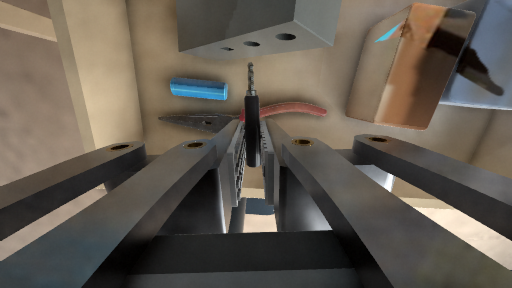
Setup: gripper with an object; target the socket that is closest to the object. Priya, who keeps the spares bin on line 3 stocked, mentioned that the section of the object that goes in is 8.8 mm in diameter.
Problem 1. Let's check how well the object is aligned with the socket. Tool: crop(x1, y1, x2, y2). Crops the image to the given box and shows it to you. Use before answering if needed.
crop(200, 10, 330, 140)
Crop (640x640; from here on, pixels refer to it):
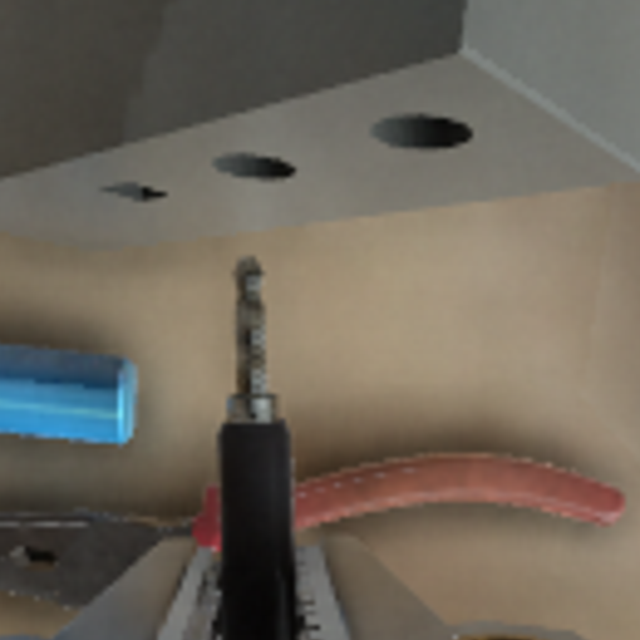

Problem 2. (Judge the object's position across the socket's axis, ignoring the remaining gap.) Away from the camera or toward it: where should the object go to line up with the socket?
Away from it

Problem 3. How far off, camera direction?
5.6 mm too close to the camera.

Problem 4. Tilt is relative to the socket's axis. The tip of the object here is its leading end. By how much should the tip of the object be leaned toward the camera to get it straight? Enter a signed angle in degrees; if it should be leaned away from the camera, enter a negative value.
-4°

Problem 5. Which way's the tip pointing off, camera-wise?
Toward the camera.

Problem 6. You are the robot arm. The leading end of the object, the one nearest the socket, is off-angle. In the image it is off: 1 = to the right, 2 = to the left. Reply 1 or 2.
2
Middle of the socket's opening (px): [254, 167]
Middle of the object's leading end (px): [247, 256]
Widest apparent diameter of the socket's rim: 85 px
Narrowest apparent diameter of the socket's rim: 24 px
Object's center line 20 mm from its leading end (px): [254, 445]
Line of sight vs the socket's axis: 76°
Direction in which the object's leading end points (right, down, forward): [-0.03, -0.93, -0.37]
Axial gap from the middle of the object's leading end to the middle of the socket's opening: 9.9 mm
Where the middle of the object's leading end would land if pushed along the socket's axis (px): [253, 152]
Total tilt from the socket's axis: 8°
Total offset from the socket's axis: 5.6 mm
